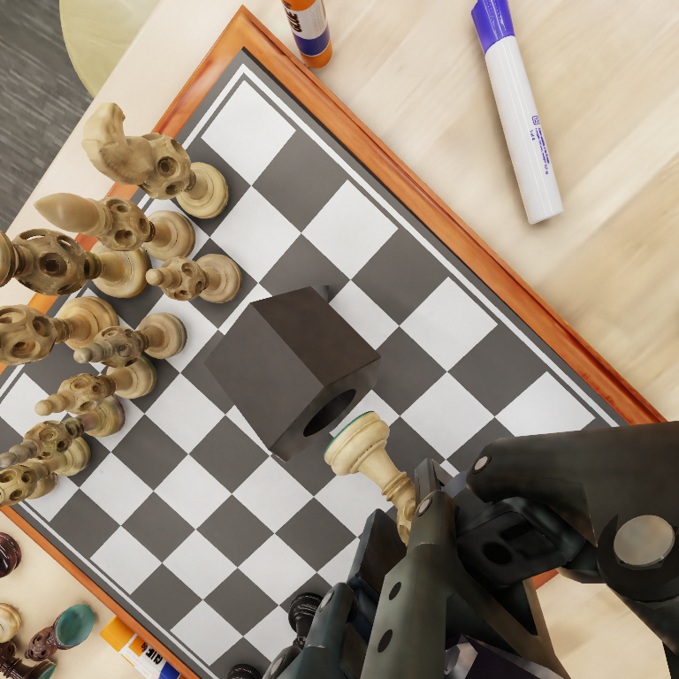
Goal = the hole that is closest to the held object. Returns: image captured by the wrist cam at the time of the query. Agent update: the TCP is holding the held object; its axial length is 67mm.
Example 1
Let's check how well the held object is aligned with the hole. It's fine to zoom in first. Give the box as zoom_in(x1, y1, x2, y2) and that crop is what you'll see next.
zoom_in(230, 360, 450, 580)
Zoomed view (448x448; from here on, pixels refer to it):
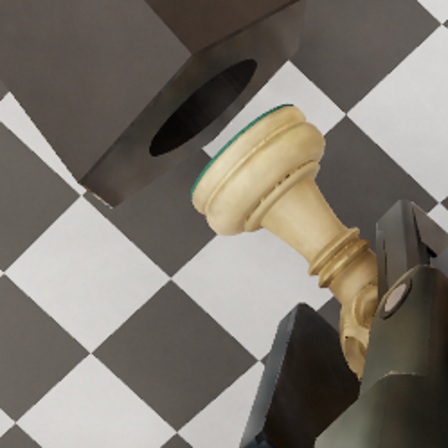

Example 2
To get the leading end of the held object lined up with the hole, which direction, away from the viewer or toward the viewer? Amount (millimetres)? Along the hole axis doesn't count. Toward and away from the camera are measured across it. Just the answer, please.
away, 0.7 mm

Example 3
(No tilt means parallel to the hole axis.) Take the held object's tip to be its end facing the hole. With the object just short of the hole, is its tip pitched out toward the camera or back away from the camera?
Back away from the camera

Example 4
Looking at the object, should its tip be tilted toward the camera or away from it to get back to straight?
toward

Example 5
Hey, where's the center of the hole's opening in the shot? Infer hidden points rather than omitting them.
(205, 107)

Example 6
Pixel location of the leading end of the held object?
(243, 151)

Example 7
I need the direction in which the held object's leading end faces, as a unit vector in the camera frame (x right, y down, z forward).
[-0.64, -0.62, 0.46]

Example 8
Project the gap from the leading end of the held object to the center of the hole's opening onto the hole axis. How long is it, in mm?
11.8 mm

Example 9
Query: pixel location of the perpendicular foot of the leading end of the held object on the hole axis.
(244, 151)

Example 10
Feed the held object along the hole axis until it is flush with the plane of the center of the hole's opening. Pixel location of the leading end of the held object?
(204, 106)

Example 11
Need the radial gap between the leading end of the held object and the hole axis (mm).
0.7 mm
